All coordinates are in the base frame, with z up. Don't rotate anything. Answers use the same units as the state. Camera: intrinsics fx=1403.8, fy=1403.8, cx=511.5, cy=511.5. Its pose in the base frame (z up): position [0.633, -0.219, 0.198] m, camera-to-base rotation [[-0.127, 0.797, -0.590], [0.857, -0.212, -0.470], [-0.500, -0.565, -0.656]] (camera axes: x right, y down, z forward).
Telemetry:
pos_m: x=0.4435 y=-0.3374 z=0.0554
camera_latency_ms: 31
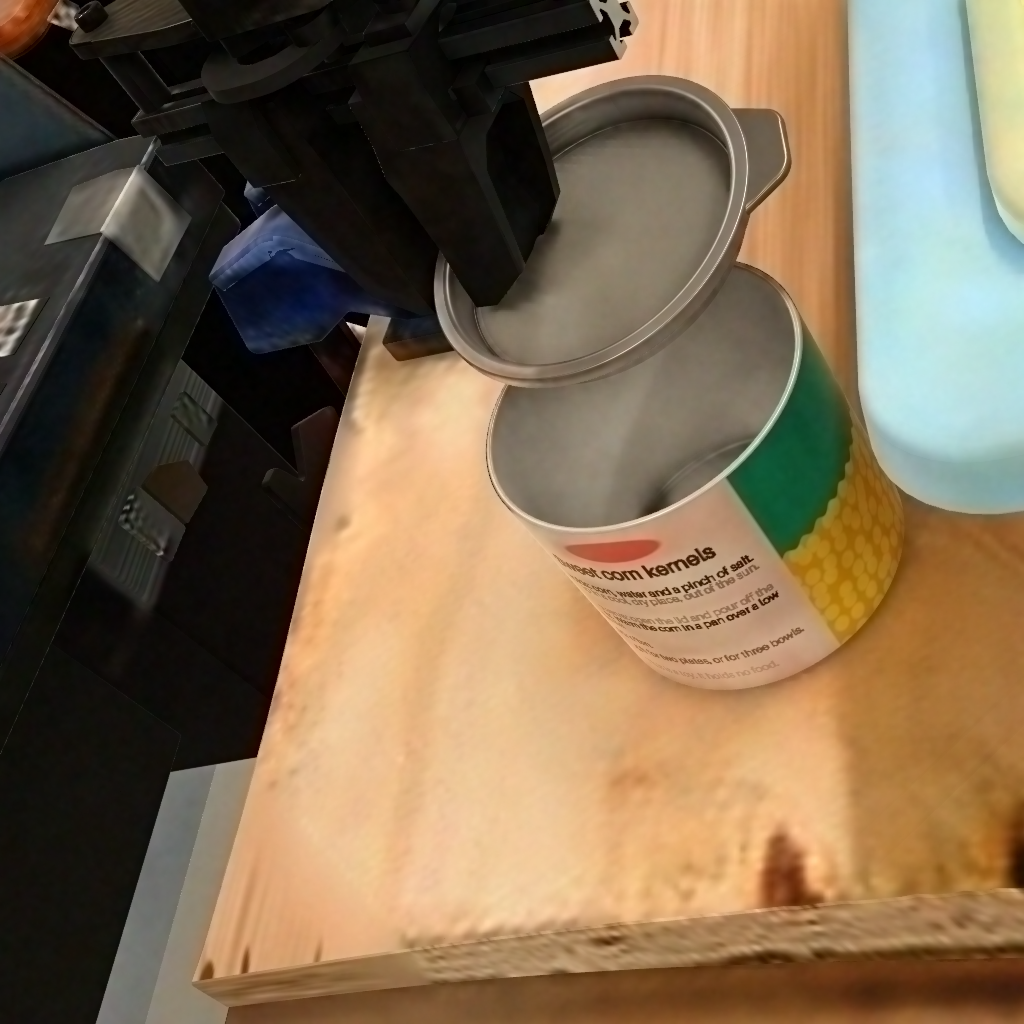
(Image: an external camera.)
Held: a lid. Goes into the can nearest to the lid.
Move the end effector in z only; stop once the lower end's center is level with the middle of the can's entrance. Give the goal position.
x=0.4435 y=-0.3374 z=0.0436
